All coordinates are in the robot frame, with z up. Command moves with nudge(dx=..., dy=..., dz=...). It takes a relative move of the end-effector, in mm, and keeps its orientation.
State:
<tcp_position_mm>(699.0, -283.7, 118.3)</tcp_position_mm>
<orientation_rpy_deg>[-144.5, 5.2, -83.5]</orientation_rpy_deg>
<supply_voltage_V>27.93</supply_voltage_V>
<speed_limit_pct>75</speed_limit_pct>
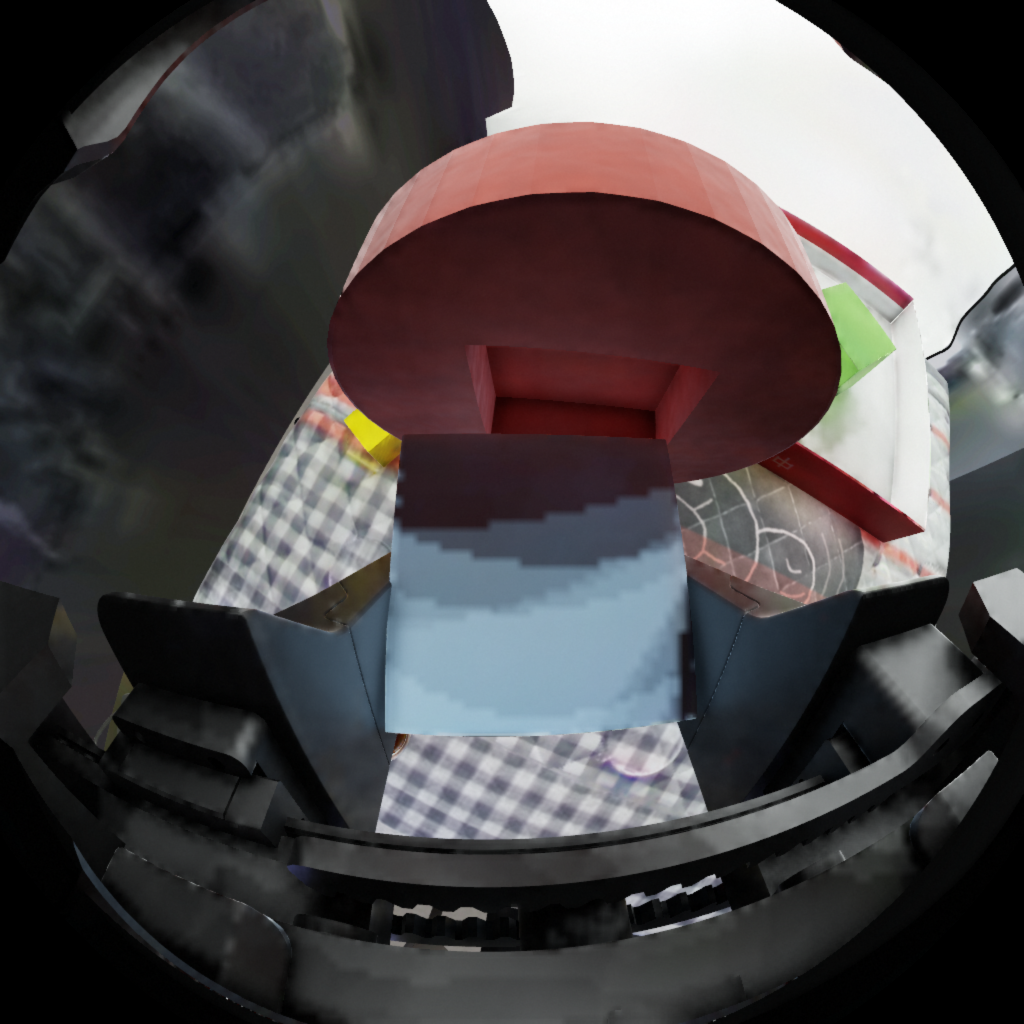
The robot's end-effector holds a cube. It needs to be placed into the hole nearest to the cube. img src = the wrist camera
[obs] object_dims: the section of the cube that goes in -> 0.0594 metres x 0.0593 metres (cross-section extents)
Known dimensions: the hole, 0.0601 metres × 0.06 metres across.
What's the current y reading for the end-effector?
-283.7
